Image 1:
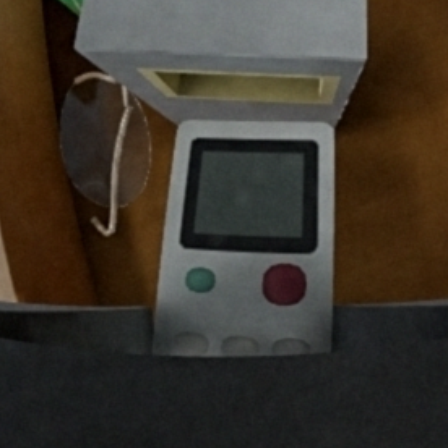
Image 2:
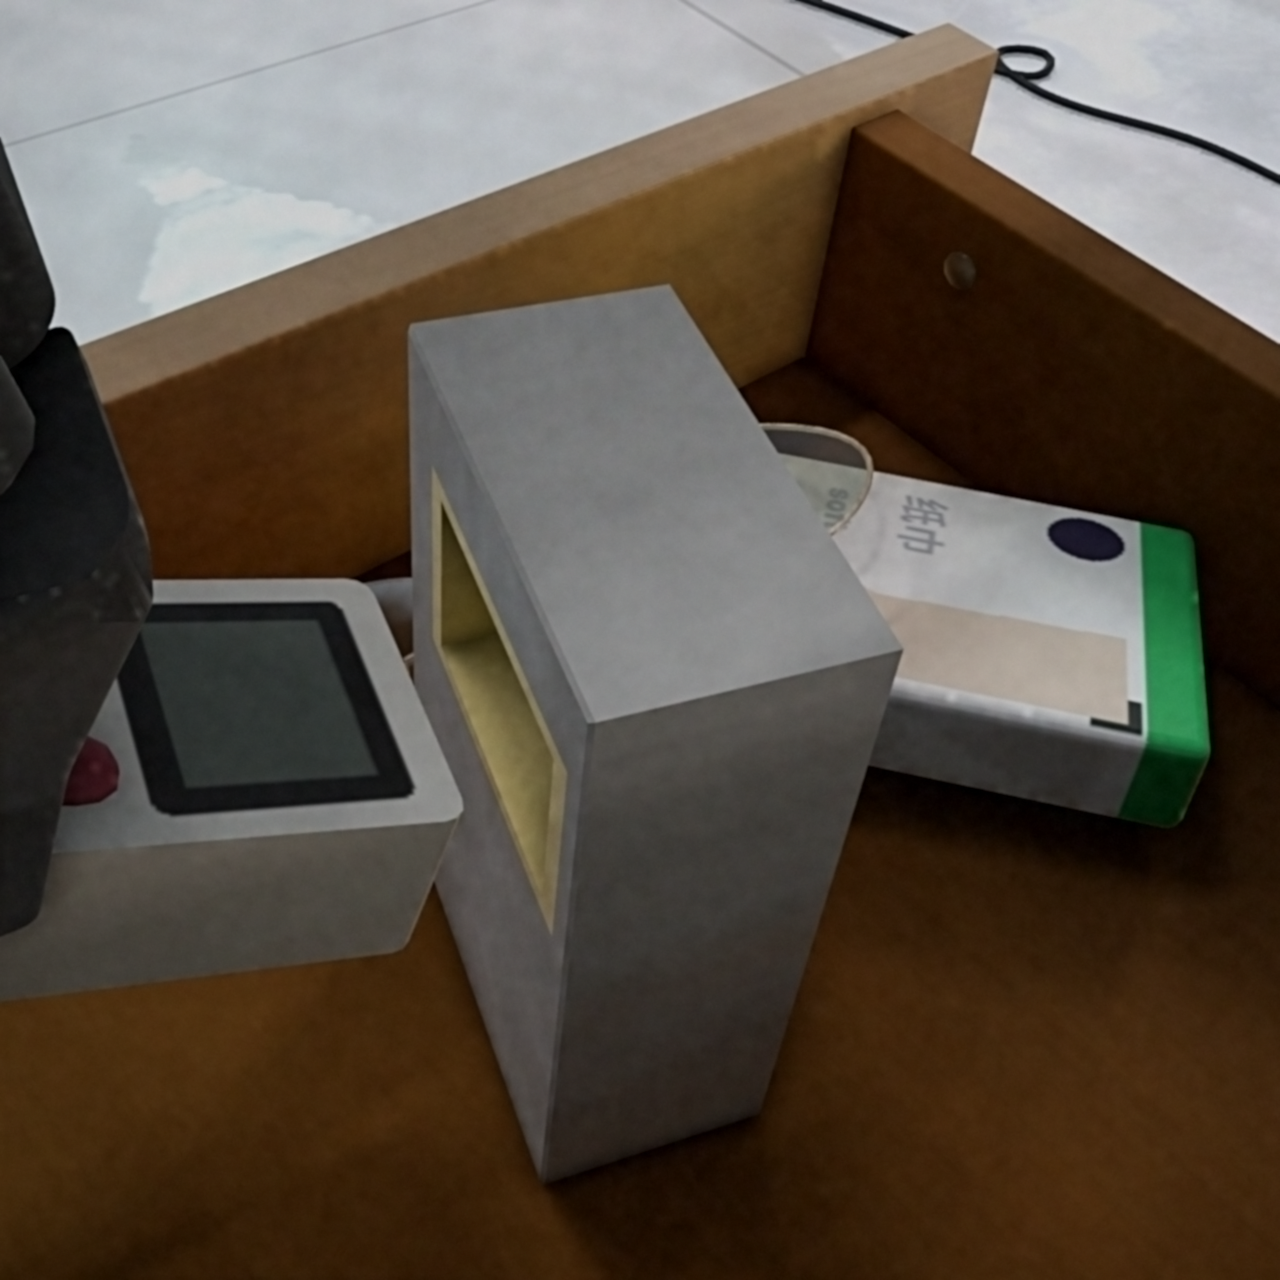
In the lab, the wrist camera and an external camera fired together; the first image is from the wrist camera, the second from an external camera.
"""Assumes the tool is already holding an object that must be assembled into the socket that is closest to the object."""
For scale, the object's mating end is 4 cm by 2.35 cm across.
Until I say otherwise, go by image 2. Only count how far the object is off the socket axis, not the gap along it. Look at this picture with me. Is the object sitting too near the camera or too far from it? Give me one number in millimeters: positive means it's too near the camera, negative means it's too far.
+3 mm

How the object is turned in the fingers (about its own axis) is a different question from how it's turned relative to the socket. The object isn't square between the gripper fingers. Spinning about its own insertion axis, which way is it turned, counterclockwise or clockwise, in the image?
counterclockwise

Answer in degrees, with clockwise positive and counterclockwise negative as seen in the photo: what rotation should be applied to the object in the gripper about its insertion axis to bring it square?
+7°

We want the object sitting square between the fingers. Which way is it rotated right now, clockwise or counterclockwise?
Right now it's rotated counterclockwise, by 7°.

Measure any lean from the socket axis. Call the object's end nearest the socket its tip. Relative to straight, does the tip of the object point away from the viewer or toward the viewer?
away

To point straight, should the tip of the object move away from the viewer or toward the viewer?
toward

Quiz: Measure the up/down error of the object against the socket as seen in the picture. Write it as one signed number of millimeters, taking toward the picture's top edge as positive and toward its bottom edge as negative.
-5 mm

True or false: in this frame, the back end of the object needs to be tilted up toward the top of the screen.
False
